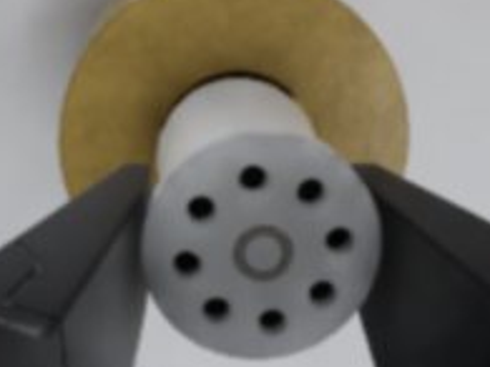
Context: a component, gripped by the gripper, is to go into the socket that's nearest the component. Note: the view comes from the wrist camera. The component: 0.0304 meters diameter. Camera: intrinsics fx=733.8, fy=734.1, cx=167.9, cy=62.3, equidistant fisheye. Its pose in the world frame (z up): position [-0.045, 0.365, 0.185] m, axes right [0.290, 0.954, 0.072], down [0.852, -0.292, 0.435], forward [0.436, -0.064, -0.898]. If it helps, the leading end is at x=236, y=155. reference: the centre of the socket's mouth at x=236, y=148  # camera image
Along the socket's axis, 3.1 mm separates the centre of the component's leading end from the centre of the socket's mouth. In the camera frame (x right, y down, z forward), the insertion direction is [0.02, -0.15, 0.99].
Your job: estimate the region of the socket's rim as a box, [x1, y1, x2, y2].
[158, 71, 314, 222]

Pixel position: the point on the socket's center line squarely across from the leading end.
x=237, y=152

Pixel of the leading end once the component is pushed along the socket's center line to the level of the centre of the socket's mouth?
x=235, y=151

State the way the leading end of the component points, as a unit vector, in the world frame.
[0.37, -0.01, -0.93]

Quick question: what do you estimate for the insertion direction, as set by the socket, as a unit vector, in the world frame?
[0.31, 0.00, -0.95]

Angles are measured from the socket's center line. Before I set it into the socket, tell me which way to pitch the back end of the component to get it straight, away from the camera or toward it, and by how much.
Away from the camera by 3°

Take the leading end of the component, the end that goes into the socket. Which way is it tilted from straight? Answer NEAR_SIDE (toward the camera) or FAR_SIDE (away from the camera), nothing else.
FAR_SIDE

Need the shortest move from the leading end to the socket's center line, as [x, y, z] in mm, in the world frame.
[-0.4, 0.4, -0.1]
